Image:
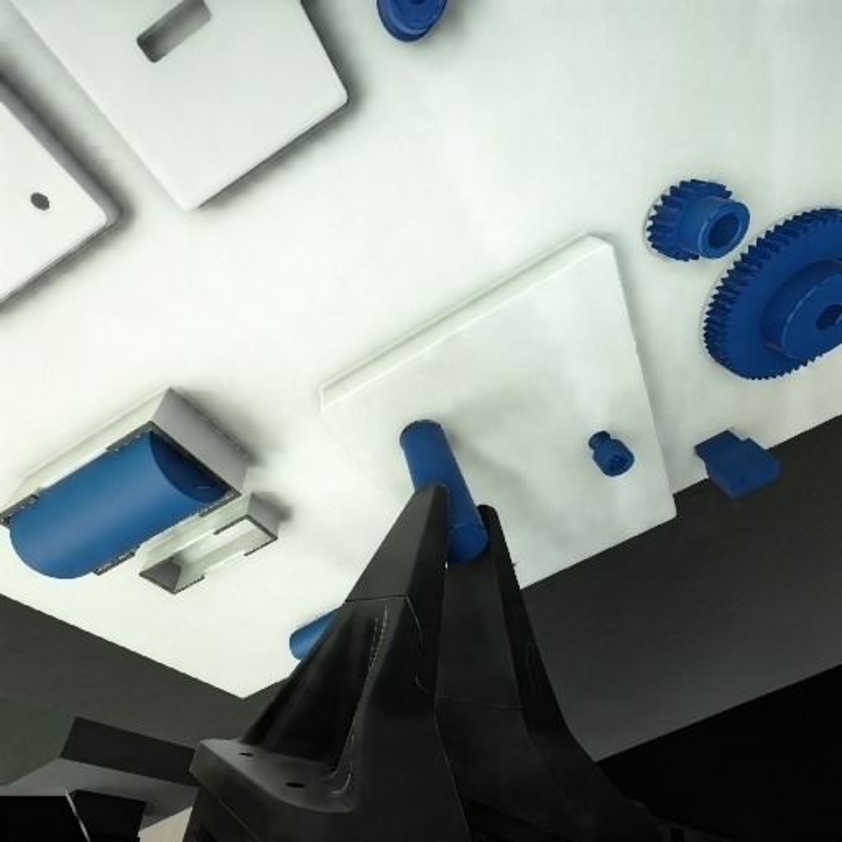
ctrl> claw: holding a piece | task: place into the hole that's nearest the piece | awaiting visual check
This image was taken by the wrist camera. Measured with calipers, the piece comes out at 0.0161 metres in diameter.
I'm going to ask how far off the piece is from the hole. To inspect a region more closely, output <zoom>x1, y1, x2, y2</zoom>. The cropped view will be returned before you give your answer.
<zoom>340, 360, 550, 570</zoom>
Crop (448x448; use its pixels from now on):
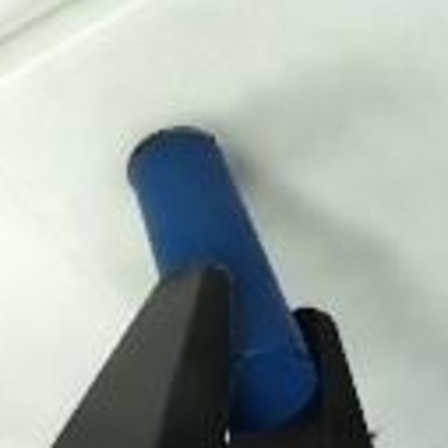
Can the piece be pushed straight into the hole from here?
Yes. It's lined up and straight, so slide it straight in.
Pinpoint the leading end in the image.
(177, 168)
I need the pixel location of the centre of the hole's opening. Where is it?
(176, 167)
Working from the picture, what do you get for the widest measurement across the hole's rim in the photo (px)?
99 px
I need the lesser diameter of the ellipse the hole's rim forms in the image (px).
76 px
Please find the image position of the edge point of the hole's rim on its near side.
(165, 129)
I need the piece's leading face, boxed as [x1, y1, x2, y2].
[130, 129, 223, 206]
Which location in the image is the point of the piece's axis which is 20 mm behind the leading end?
(204, 245)
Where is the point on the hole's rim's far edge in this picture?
(187, 203)
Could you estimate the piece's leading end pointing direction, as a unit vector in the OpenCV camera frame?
[-0.20, -0.55, 0.81]
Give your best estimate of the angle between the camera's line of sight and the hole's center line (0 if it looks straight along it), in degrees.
39°
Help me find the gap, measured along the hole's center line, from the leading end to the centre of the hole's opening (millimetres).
0.7 mm
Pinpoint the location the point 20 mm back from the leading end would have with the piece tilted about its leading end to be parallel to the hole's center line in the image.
(201, 247)
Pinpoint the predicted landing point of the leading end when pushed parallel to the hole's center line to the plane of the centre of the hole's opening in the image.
(177, 166)
